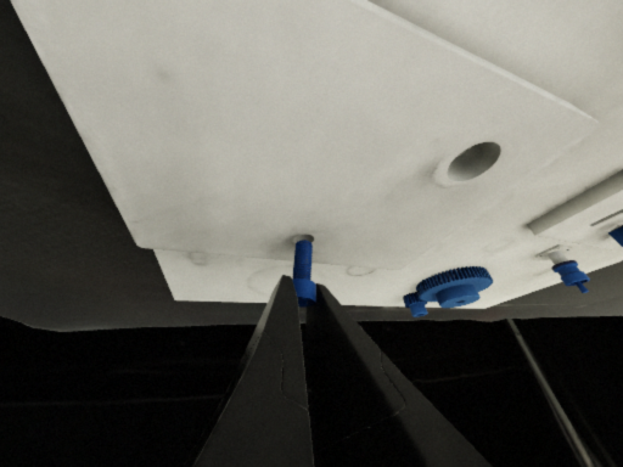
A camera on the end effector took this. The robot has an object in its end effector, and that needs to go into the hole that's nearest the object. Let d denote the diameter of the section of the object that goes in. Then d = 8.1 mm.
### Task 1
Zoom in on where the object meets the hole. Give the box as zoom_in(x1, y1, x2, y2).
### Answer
zoom_in(260, 210, 390, 340)
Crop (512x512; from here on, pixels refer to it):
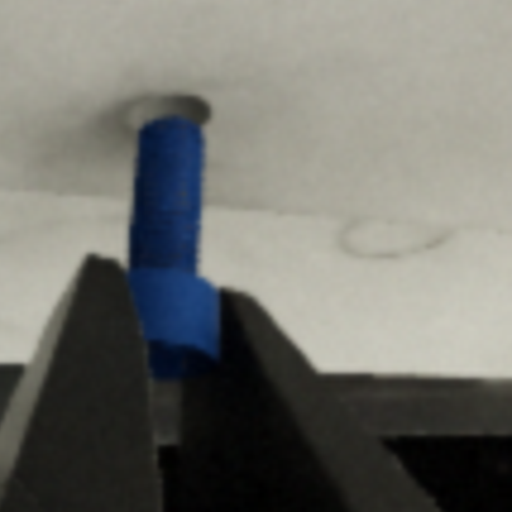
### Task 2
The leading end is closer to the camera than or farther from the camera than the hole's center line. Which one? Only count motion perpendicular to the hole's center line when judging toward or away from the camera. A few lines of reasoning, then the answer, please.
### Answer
Leading end at (171, 135), hole at (175, 115)
Gap along the axis ≈ 4.1 mm
Pushed straight in, it lands at (169, 107)
Its miss has a component of 8.1 px closer to the camera
Scale that way ≈ 4.45 px/mm
Offset = 8.1 / 4.45 = 1.8 mm
So: closer
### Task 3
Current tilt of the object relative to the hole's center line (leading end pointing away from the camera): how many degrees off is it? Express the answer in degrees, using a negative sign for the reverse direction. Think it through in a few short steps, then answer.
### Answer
If it were straight, the object would be seen about 58° from end-on
It's seen about 57° from end-on
Its rear end leans 58 - 57 = 1° closer to the camera, so its leading end points farther from the camera
So: 1
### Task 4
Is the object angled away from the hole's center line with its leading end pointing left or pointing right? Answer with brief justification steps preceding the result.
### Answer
Leading end at (171, 135)
20 mm back along its center line: (160, 289)
If it were straight, that would be at (183, 290)
The difference has a component of 22.3 px left
At about 9.2 px/mm, that's 22.3 / 9.2 = 2.4 mm
Its rear end leans asin(2.4 / 20) = 7° that way, so its leading end points right
So: right
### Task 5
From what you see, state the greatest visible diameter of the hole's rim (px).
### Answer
71
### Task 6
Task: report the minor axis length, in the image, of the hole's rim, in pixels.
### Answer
39
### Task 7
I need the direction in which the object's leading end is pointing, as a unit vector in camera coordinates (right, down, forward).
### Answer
[0.04, -0.81, 0.59]
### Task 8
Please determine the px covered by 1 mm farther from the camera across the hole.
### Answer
4.4
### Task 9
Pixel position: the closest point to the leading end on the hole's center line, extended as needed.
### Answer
(178, 142)
